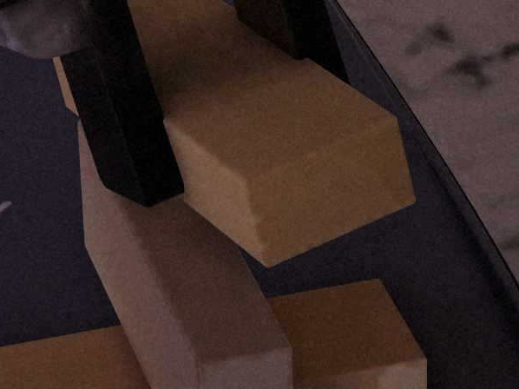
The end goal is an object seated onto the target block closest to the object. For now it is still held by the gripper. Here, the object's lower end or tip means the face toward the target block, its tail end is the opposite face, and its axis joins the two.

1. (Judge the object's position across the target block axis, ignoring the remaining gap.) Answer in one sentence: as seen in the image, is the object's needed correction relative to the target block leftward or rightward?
Its needed correction is leftward.

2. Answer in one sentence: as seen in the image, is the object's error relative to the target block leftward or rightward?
Its error is rightward.

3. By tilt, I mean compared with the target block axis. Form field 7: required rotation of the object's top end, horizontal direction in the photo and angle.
Right, 11°

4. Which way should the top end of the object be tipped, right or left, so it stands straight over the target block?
It should be tipped right.

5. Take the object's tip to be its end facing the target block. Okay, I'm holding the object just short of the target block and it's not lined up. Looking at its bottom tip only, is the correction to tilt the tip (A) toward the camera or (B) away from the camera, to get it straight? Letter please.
B

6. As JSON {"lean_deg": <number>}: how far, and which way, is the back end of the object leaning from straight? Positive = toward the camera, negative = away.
{"lean_deg": -5}

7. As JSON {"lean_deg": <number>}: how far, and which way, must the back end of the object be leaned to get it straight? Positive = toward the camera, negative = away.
{"lean_deg": 5}

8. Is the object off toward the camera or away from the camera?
toward the camera

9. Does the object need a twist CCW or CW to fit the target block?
It needs a 10° twist CW.

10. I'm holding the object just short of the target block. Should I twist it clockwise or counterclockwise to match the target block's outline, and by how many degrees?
Clockwise, 10 degrees.

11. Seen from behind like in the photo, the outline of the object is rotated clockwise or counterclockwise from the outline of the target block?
counterclockwise
